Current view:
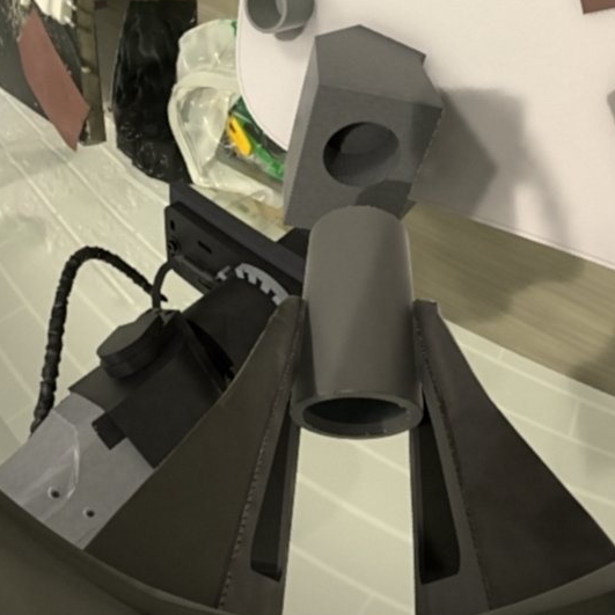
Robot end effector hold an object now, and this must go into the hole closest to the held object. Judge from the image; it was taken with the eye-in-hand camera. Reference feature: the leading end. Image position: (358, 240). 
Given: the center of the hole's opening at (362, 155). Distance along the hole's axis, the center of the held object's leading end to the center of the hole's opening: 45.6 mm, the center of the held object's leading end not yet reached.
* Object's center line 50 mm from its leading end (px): (356, 418)
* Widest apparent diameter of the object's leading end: 98 px
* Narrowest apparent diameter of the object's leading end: 67 px
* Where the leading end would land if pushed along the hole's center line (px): (344, 145)
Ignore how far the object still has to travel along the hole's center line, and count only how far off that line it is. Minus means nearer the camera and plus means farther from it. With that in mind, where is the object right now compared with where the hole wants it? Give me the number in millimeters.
-5.7 mm
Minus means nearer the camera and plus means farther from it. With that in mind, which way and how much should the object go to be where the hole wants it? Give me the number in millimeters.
+5.7 mm
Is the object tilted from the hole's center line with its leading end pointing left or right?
Right
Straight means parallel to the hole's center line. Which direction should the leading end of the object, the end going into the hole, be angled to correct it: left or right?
left
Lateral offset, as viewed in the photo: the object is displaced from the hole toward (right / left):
Left
